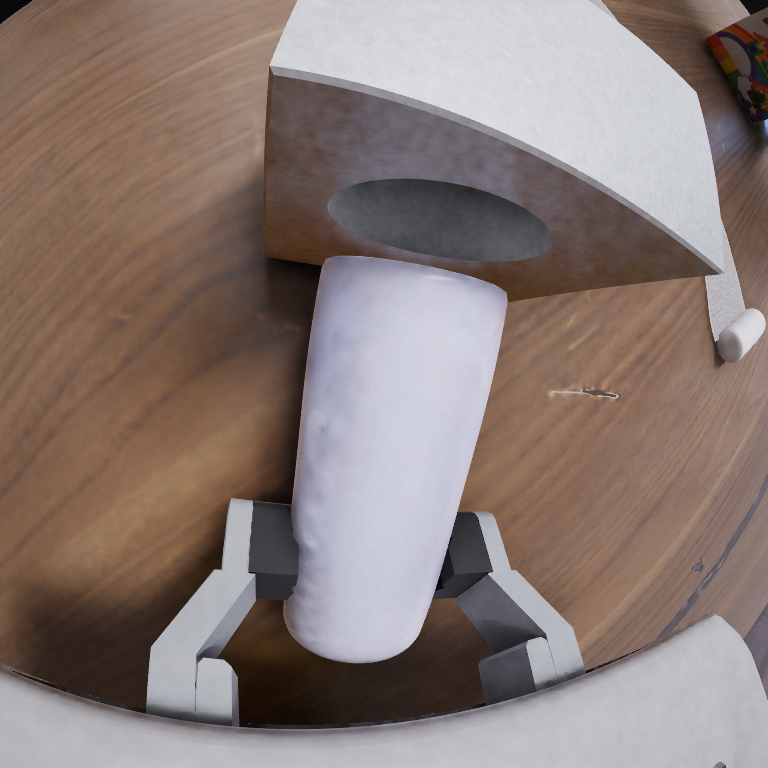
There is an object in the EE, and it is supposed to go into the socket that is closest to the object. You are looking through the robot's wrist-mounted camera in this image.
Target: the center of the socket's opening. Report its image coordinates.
(442, 228)
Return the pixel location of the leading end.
(418, 273)
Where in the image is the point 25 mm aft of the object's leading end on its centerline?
(394, 404)
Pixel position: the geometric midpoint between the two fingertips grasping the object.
(362, 516)
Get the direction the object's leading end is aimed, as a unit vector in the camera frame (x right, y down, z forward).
[0.17, -0.97, -0.19]
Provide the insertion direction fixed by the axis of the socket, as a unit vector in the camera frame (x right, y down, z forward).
[0.14, -0.99, -0.05]
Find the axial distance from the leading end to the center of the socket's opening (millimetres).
6.0
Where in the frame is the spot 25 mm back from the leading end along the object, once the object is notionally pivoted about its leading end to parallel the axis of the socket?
(399, 408)
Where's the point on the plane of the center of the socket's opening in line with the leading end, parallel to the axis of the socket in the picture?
(422, 243)
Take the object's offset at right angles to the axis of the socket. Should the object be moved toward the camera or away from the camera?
toward the camera
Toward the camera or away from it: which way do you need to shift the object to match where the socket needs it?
Toward
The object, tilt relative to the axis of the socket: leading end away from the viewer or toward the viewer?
Toward
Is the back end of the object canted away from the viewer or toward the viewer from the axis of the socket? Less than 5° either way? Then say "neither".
Away
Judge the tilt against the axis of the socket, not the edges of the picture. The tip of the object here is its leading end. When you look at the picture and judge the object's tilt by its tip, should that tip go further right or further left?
The tip should go further left.
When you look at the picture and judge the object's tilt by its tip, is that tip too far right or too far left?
The tip is too far right.
